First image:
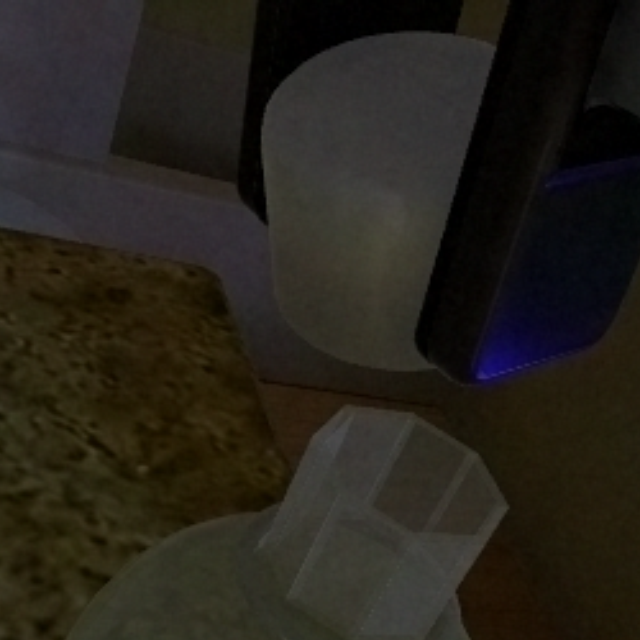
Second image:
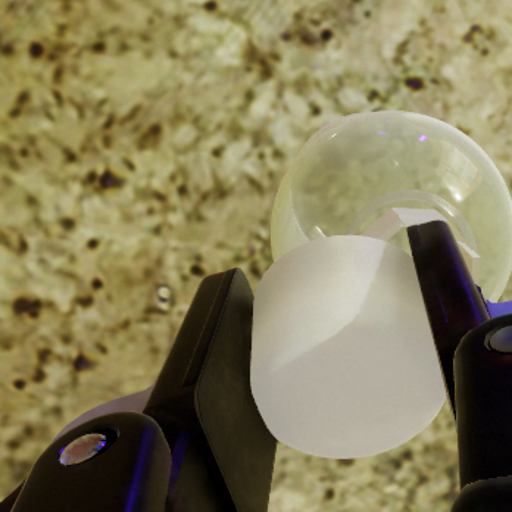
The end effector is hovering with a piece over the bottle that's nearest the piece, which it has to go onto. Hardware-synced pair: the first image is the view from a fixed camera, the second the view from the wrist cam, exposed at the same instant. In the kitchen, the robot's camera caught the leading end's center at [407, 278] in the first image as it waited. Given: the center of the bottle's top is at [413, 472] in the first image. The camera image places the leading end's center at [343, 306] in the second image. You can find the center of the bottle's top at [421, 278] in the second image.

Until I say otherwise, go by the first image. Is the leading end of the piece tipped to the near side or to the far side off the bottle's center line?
far side
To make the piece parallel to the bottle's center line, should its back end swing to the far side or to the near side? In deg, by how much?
far side, 18°
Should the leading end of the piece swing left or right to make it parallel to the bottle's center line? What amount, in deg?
left, 19°
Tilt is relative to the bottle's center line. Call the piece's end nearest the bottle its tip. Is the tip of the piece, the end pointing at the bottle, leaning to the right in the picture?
Yes
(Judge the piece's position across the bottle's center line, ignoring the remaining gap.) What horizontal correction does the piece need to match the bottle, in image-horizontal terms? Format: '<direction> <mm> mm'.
right 9.9 mm
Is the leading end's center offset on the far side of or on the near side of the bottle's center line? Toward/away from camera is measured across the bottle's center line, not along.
far side
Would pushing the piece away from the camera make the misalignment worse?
Yes
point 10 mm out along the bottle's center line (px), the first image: [454, 398]
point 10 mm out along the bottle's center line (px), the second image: [429, 292]
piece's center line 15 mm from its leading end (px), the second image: [349, 378]
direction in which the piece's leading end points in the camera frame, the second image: [-0.10, -0.56, 0.82]
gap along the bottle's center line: 14.1 mm
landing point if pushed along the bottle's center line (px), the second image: [341, 285]
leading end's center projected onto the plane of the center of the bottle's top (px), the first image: [356, 386]
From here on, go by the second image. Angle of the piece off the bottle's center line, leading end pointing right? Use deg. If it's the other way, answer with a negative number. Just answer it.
-1
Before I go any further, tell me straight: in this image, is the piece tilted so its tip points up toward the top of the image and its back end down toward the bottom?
Yes
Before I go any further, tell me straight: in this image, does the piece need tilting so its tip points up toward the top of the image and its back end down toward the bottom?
No
